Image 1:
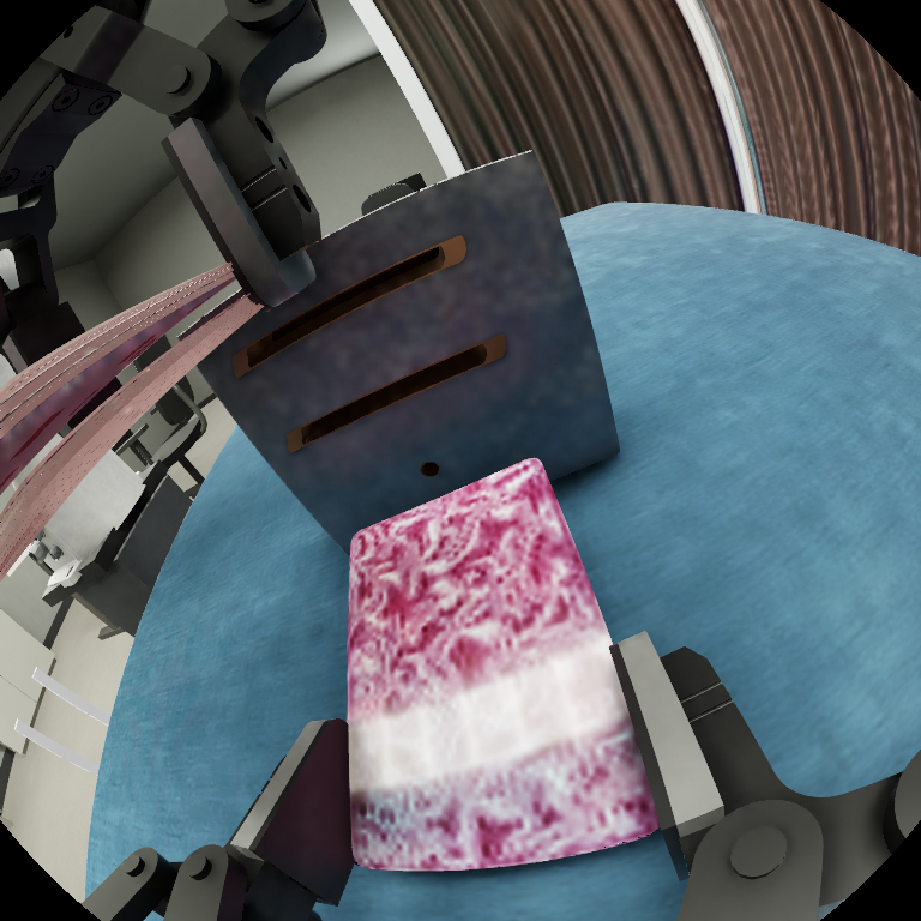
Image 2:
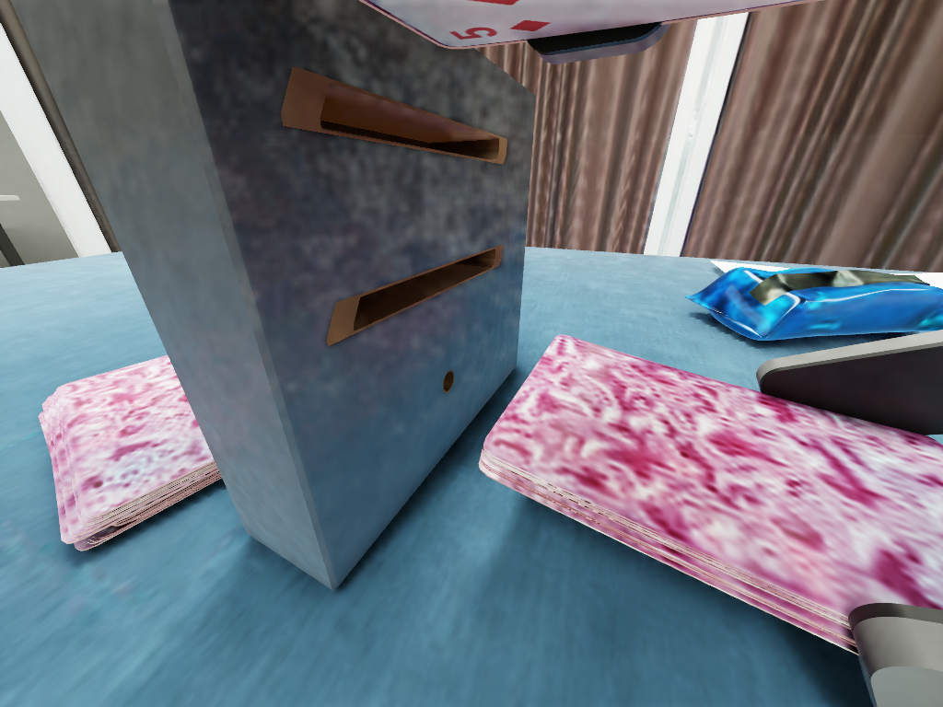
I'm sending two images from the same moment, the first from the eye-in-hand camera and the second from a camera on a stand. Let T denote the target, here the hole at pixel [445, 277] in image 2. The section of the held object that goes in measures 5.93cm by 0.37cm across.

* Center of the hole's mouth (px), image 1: (386, 395)
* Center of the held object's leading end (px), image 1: (438, 501)
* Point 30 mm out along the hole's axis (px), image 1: (380, 456)
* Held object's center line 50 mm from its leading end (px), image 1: (461, 684)
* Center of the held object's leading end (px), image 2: (525, 382)
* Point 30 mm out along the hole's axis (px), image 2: (572, 294)
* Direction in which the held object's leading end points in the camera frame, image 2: [-0.88, -0.29, 0.38]
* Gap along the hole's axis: 21.1 mm
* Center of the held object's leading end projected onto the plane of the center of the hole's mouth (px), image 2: (453, 364)
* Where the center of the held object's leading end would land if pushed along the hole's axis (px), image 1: (433, 457)
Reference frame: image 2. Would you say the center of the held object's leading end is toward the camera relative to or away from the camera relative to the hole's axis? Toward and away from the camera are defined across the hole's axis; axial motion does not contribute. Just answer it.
Away
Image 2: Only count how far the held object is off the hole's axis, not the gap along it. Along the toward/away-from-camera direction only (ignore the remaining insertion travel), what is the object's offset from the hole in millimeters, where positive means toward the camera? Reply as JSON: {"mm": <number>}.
{"mm": -13.0}
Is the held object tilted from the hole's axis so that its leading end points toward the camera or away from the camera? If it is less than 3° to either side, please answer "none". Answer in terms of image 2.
none
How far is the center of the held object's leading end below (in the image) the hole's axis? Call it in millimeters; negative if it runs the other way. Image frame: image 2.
21.6
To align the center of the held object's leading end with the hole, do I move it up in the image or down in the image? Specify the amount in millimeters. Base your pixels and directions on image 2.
Up, 21.6 mm
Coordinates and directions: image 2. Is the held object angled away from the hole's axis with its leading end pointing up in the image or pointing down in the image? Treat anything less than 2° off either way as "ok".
Up
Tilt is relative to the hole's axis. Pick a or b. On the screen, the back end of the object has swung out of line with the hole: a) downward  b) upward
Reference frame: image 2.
a
